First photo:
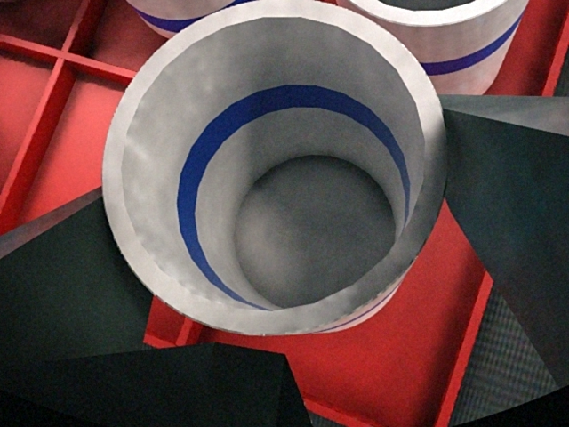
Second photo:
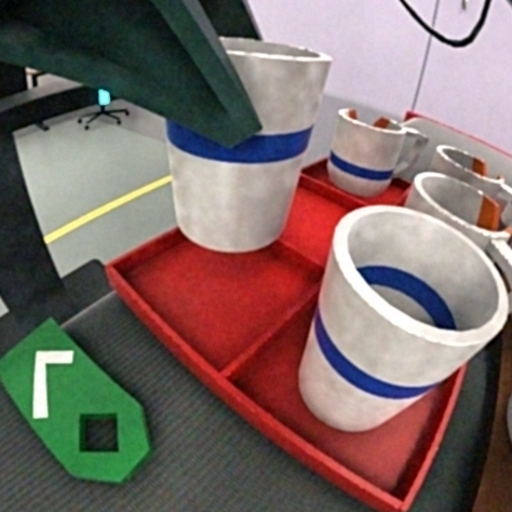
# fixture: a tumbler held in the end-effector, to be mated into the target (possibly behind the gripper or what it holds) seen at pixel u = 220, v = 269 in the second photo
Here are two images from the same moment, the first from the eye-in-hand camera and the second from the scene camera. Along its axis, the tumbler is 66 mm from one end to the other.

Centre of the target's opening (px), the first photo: (342, 270)
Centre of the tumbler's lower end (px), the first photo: (319, 242)
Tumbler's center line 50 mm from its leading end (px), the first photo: (285, 185)
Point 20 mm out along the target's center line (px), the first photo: (332, 261)
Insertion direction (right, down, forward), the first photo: [0.21, 0.20, 0.96]
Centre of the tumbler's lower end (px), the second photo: (231, 214)
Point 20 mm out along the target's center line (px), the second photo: (220, 234)
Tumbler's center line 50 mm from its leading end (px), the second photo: (242, 92)
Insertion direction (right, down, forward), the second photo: [-0.11, 0.78, 0.62]
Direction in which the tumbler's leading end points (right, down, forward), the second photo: [-0.13, 0.74, 0.66]
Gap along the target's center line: 30.2 mm
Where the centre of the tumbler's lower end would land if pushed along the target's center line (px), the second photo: (228, 268)
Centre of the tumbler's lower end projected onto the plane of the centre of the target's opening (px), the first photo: (335, 258)
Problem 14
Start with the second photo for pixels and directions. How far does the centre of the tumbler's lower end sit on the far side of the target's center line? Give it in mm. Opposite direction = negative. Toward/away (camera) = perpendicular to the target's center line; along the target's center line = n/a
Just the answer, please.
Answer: 0.3
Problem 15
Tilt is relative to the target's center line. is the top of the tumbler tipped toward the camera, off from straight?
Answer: yes
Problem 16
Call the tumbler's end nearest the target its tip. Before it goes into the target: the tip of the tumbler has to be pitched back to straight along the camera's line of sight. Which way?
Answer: Toward the lens
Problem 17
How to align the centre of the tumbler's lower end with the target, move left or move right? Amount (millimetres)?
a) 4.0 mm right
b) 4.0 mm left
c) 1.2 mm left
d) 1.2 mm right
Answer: b
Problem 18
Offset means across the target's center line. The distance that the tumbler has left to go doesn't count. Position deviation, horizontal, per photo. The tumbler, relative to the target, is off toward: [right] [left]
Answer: Right
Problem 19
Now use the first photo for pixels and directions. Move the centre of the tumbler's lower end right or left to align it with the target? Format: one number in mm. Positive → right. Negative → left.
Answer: 1.9
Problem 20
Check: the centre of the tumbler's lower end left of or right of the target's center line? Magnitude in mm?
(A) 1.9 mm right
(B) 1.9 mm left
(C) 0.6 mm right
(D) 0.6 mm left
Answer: B
